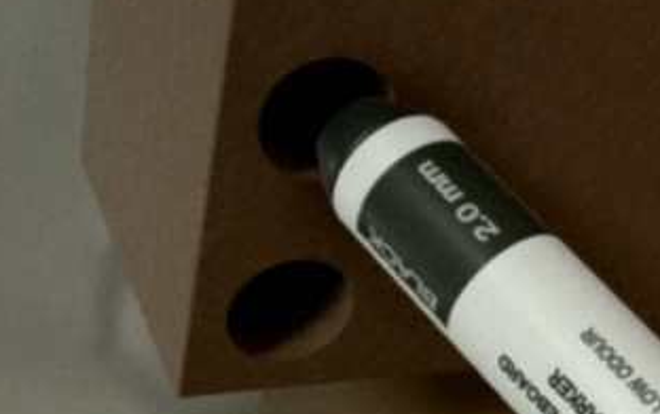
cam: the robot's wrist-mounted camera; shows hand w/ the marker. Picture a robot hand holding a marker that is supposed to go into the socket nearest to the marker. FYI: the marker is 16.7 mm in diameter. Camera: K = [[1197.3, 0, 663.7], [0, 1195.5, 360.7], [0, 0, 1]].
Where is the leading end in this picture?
[353, 131]

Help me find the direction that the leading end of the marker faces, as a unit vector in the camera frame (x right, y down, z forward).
[-0.67, -0.67, 0.32]

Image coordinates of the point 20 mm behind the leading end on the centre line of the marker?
[454, 237]

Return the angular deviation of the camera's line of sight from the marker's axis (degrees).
54

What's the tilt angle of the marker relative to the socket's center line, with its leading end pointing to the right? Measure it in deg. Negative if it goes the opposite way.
-8

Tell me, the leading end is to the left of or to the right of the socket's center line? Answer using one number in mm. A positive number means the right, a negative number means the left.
2

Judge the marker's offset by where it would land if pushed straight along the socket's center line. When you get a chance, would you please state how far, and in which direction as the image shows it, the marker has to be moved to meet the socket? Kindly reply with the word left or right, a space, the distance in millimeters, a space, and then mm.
left 2 mm

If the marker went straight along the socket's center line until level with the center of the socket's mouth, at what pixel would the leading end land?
[342, 114]

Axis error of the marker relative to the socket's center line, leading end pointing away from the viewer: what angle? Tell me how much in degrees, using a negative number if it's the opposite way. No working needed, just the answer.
-16

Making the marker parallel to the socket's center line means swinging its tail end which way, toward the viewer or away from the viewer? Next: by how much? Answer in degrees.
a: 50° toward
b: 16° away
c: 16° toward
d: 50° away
c

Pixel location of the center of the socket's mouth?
[329, 122]
